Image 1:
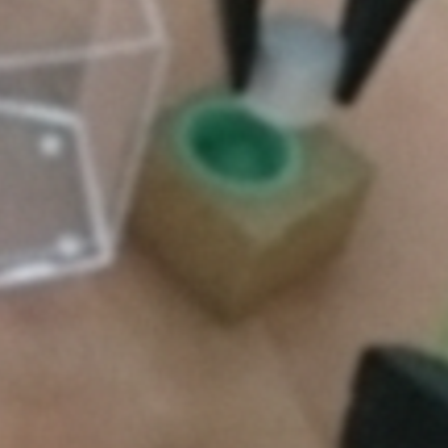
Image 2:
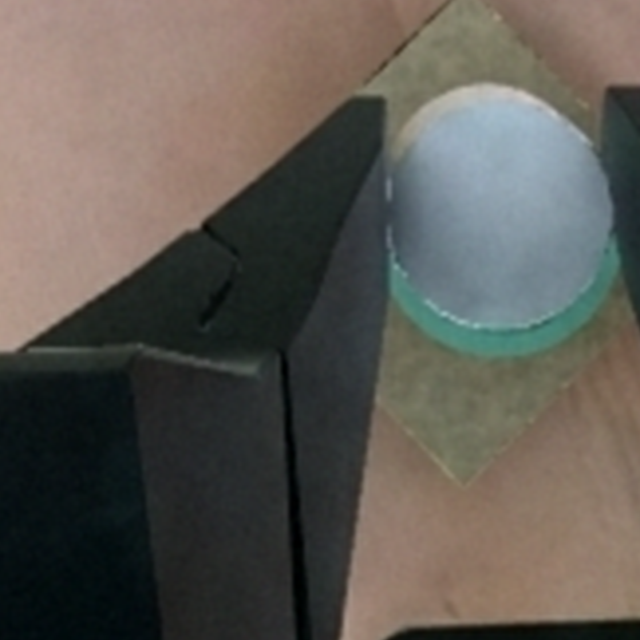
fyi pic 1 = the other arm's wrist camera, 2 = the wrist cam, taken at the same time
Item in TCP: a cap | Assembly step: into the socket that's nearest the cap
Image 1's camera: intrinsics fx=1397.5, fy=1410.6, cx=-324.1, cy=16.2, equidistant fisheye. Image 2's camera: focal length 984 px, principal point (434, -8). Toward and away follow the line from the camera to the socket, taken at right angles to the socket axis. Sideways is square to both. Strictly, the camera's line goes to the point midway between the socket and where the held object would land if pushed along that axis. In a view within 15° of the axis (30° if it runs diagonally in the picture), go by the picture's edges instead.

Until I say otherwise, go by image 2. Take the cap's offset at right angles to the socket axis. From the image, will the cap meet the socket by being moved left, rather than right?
No

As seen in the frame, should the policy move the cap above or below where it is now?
Below

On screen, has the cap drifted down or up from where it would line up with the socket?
Up
